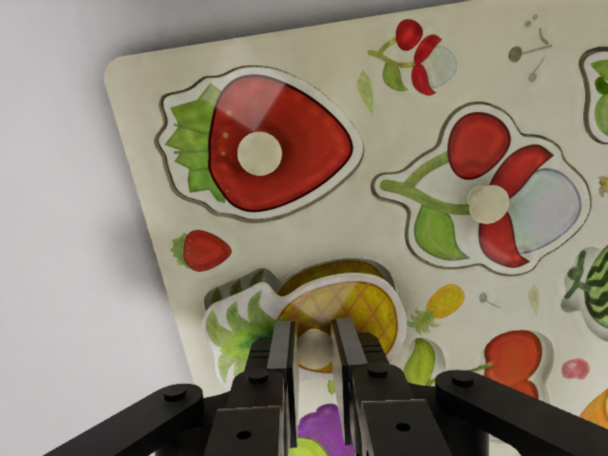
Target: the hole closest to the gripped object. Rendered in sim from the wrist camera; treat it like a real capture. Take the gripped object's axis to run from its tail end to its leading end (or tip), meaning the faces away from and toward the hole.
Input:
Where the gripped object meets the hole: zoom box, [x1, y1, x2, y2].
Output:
[120, 90, 430, 400]
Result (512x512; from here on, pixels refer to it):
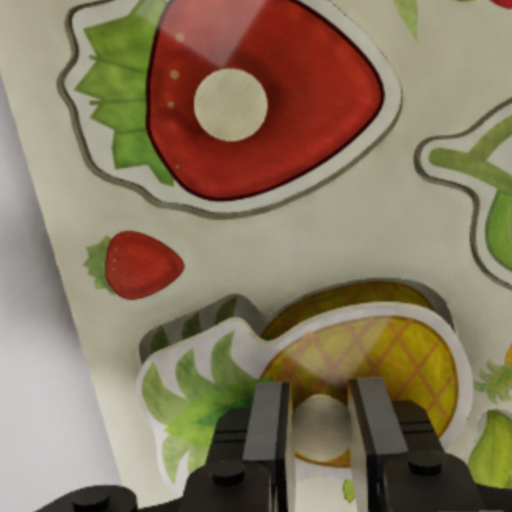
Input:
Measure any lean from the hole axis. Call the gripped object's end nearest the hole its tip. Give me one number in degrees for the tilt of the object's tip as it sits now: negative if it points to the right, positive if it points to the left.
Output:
-2.5°
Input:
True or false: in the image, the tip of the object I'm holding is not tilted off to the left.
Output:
True
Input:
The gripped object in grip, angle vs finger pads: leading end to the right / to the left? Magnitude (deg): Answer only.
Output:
0.1° left
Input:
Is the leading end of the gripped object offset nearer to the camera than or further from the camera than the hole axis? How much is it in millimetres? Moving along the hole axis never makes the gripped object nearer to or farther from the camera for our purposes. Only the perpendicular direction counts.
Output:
0.2 mm further
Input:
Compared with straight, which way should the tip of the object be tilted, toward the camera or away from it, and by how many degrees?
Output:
Toward the camera, 12.1°
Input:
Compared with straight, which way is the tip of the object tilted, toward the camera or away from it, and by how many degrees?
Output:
Away from the camera, 12.1°
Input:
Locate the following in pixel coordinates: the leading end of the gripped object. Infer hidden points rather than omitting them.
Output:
[307, 394]
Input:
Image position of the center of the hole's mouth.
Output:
[303, 368]
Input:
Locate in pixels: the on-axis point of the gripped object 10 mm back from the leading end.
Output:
[308, 413]
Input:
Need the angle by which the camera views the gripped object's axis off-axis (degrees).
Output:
21.7
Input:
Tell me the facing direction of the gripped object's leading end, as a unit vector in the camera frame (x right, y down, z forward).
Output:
[-0.01, -0.17, 0.99]
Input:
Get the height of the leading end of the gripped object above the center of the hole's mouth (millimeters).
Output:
9.7
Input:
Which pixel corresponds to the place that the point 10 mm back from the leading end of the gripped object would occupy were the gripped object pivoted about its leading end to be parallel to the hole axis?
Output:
[312, 423]
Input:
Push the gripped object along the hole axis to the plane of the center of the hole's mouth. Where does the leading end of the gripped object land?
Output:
[303, 369]
